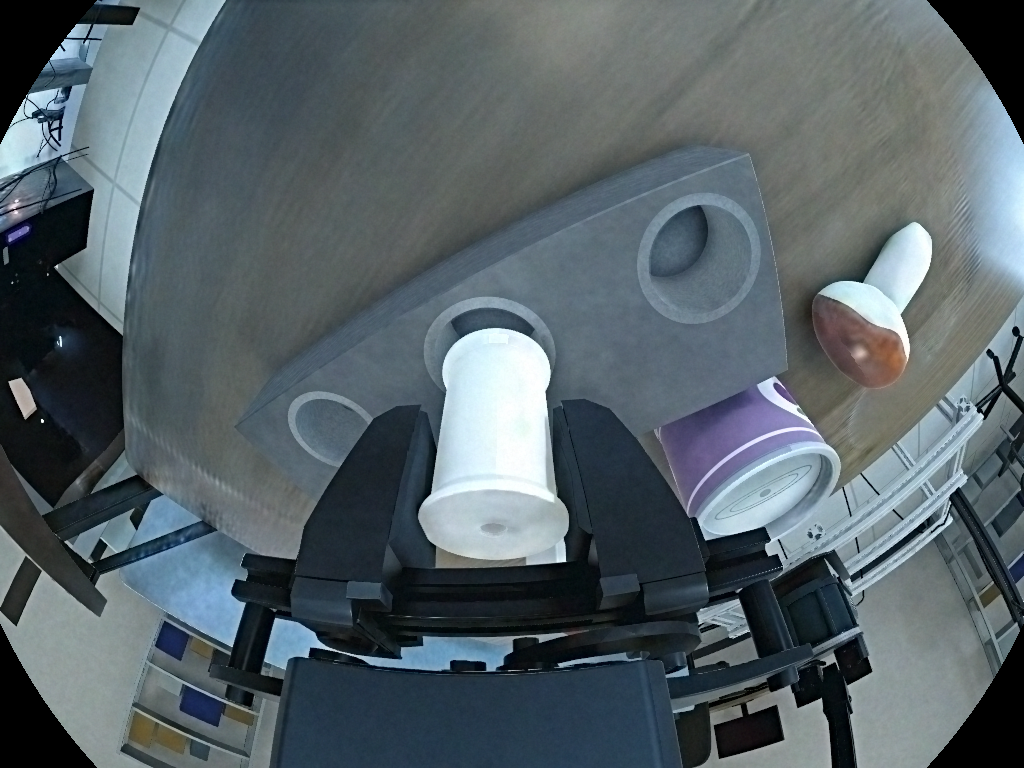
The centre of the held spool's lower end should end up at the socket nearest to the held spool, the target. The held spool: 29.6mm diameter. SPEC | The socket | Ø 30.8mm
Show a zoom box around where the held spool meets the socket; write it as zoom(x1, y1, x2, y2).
zoom(330, 220, 700, 590)
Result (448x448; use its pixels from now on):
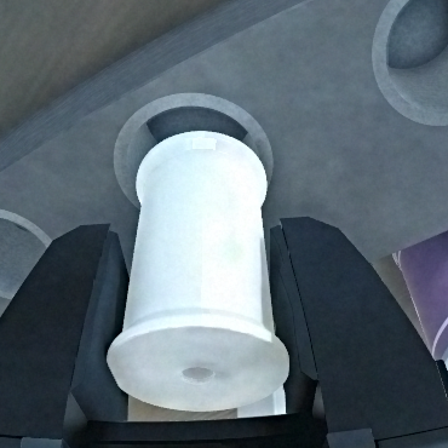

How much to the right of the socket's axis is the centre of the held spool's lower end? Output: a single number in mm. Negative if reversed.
+2.4

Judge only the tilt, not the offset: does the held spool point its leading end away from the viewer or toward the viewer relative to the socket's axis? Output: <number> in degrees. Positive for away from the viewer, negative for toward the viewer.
-5

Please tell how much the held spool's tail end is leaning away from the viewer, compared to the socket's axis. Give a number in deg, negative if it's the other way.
+5

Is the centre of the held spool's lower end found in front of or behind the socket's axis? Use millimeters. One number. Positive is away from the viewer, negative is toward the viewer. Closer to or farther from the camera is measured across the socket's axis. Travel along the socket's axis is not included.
+2.8

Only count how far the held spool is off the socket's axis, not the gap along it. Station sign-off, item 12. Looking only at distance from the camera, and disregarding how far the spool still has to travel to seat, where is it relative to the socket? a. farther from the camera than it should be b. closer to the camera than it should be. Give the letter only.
a

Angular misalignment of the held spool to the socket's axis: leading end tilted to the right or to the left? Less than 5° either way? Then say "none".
none

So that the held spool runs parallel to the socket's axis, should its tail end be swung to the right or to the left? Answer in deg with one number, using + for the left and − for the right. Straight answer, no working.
+2
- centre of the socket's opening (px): (192, 167)
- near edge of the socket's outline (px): (197, 106)
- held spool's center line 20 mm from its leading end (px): (200, 249)
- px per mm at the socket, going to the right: 4.3
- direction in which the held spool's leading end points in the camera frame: [-0.02, -0.65, 0.76]
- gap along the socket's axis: 3.0 mm
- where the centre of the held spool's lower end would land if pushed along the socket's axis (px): (202, 177)
